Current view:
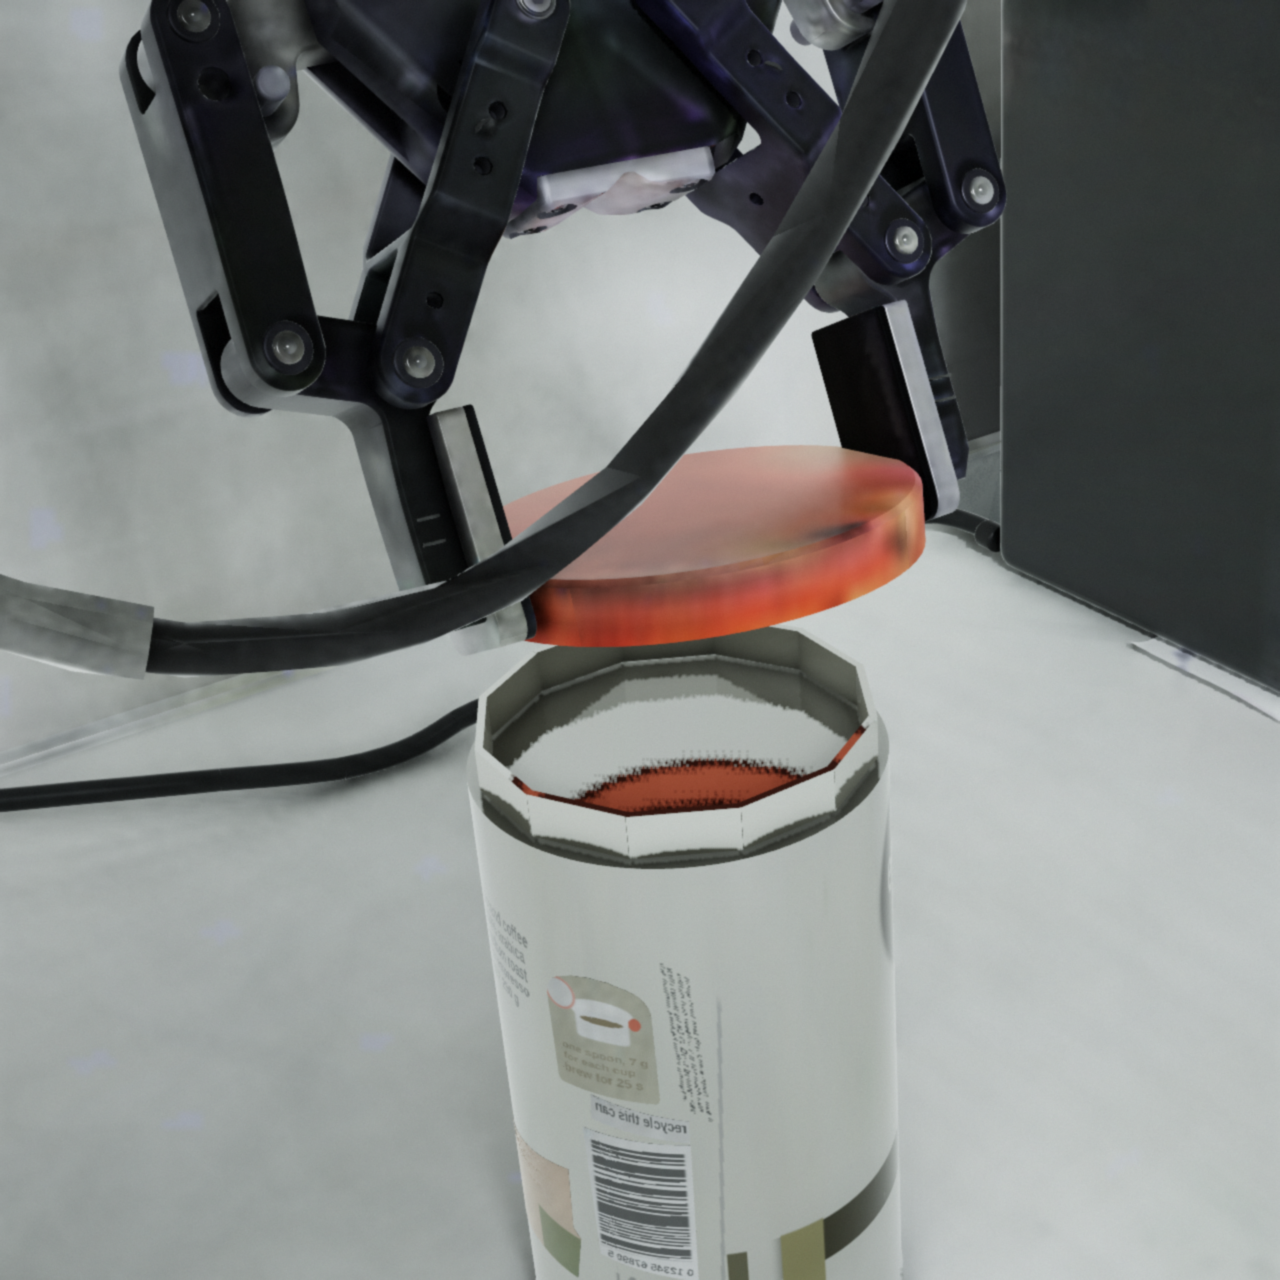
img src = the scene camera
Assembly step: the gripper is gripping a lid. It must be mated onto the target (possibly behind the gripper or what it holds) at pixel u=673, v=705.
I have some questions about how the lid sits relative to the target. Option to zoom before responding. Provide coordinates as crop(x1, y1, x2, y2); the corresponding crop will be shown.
crop(420, 330, 1160, 1070)
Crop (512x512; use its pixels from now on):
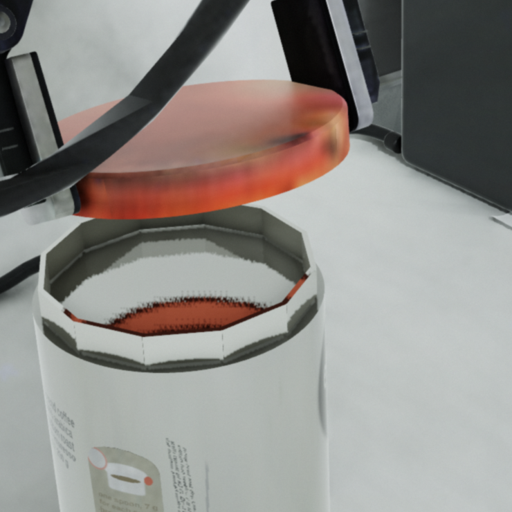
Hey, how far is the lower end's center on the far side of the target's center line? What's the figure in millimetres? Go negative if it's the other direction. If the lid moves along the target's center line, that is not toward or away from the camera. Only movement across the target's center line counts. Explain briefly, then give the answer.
Lower end at [191, 164], target at [175, 259]
Gap along the axis ≈ 24.4 mm
Pushed straight on, it lands at [197, 252]
Its miss has a component of 5.6 px to the far side
Scale that way ≈ 1.99 px/mm
Offset = 5.6 / 1.99 = 2.8 mm
Answer: 2.8
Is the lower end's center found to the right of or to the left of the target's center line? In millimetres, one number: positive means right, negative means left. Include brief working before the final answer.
Lower end at [191, 164], target at [175, 259]
Gap along the axis ≈ 24.4 mm
Pushed straight on, it lands at [197, 252]
Its miss has a component of 23.2 px right
Scale that way ≈ 4.05 px/mm
Offset = 23.2 / 4.05 = 5.7 mm
Answer: 5.7
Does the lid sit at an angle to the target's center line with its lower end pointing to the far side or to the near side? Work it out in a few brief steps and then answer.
If it were straight, the lid would be seen about 64° from end-on
It's seen about 74° from end-on
Its top leans 74 - 64 = 10° to the far side, so its lower end points to the near side
Answer: near side
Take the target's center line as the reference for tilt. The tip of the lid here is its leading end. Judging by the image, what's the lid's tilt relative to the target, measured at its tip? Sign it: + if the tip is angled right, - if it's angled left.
4°
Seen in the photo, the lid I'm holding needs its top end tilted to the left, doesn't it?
No
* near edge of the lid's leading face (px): [194, 214]
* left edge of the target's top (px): [36, 270]
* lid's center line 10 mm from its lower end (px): [185, 124]
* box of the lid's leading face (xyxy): [35, 118, 350, 219]
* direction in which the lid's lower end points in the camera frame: [0.16, 0.94, 0.31]
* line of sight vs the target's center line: 60°
